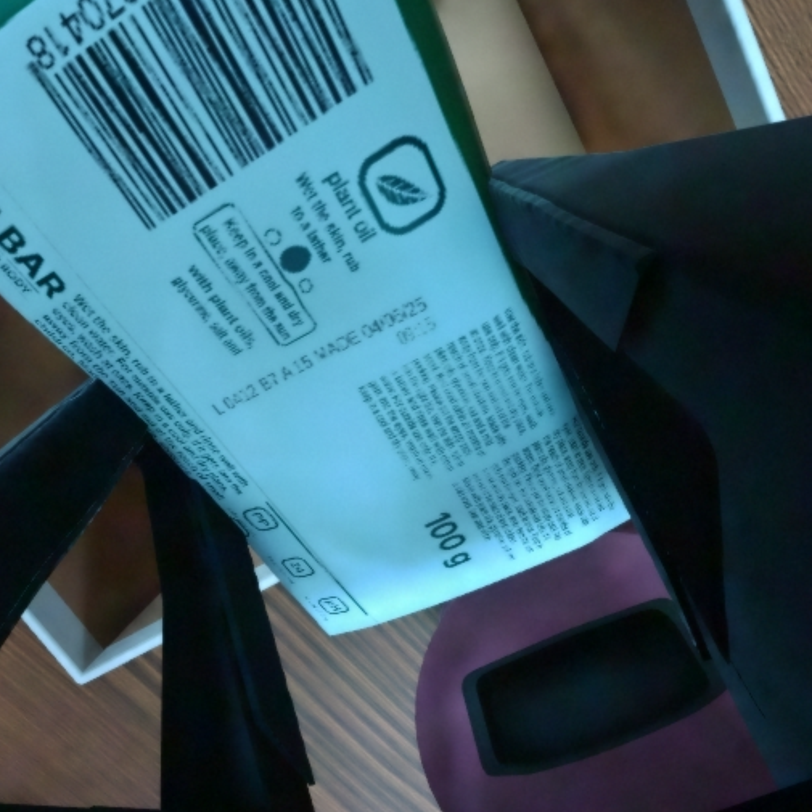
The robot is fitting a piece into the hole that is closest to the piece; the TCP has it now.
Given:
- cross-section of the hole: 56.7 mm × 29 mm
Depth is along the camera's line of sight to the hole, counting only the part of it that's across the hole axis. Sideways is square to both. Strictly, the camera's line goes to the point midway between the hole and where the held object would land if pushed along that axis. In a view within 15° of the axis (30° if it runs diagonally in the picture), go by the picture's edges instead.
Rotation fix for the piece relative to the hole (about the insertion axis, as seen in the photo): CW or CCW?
CCW

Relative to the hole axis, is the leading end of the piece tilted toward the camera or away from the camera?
toward

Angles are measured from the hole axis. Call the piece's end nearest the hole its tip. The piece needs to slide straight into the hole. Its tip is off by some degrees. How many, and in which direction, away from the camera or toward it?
12 degrees, toward the camera.

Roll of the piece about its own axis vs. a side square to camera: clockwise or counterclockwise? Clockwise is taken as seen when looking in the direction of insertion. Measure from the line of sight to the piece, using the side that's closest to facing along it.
clockwise
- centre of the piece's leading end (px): (467, 545)
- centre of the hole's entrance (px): (584, 686)
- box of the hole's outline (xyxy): [476, 610, 709, 764]
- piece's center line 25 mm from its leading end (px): (400, 438)
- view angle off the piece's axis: 50°
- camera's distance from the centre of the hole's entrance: 17.0 cm
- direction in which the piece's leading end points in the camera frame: [0.45, 0.70, 0.56]
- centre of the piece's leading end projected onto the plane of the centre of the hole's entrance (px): (560, 690)
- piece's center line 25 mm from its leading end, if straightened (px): (410, 456)
